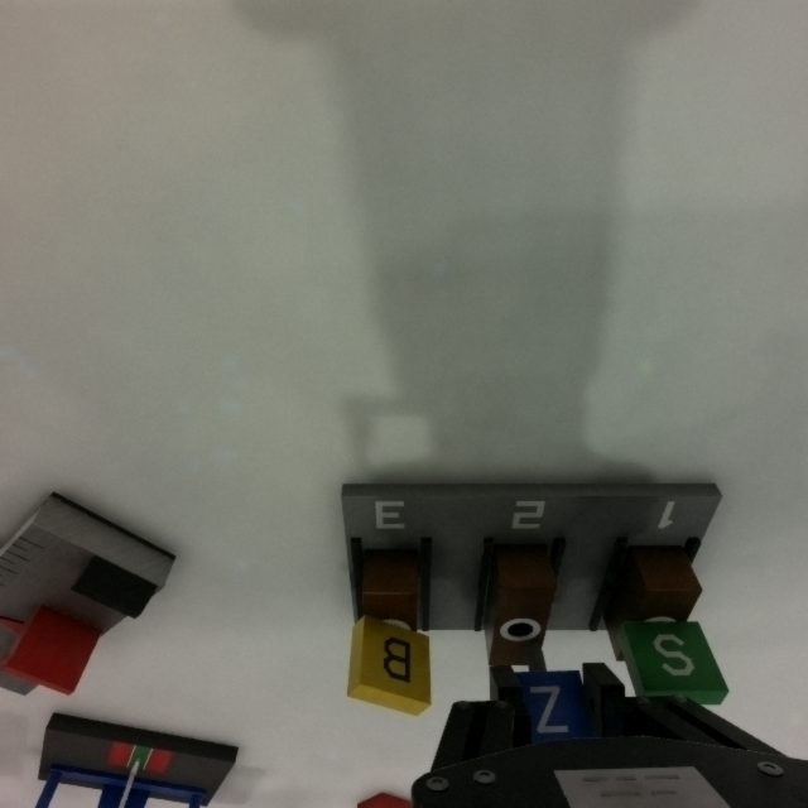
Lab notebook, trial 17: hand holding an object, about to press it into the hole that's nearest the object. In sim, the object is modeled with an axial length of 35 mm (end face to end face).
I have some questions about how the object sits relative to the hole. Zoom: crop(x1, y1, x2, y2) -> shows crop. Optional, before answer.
crop(450, 590, 590, 730)
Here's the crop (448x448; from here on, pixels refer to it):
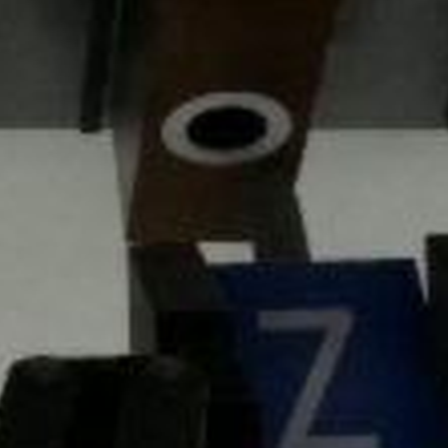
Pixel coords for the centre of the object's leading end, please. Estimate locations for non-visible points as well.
(266, 177)
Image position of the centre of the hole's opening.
(226, 128)
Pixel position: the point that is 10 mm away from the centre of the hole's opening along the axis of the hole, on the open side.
(241, 216)
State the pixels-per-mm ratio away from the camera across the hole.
5.1
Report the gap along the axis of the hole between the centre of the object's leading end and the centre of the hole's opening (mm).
0.9 mm
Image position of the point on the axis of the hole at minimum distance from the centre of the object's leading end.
(228, 136)
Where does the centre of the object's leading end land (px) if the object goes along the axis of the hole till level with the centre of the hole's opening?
(265, 169)
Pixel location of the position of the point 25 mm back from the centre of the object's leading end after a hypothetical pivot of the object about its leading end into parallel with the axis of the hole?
(309, 411)
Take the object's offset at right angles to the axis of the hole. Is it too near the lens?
No
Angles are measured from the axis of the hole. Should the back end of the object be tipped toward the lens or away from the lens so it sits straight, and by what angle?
Toward the lens, 4.9°
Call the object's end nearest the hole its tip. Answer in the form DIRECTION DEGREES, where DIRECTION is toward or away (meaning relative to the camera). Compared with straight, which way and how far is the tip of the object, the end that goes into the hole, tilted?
toward 4.9
